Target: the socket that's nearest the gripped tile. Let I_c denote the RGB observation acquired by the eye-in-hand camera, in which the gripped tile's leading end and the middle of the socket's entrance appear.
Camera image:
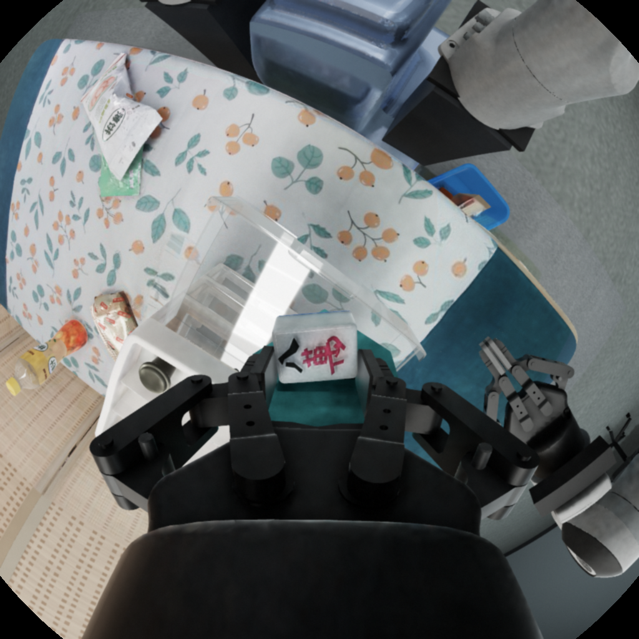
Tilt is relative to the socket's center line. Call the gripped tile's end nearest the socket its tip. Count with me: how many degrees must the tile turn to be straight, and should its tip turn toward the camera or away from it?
3.7 degrees, away from the camera.

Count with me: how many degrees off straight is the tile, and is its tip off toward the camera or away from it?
3.7 degrees, toward the camera.

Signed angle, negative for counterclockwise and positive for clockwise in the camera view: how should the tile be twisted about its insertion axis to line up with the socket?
5.4°

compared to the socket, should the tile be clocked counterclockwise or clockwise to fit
clockwise

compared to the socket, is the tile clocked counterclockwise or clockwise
counterclockwise

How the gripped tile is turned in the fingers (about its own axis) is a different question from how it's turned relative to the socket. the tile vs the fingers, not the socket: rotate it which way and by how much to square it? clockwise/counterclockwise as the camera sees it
clockwise, 2.2°

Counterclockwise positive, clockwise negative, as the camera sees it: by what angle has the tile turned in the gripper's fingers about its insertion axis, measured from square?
2.2°

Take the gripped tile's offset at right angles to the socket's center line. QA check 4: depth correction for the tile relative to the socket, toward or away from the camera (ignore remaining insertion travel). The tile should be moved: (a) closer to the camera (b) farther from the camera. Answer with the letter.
b

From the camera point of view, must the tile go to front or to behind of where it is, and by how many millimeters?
To behind, 4.8 mm
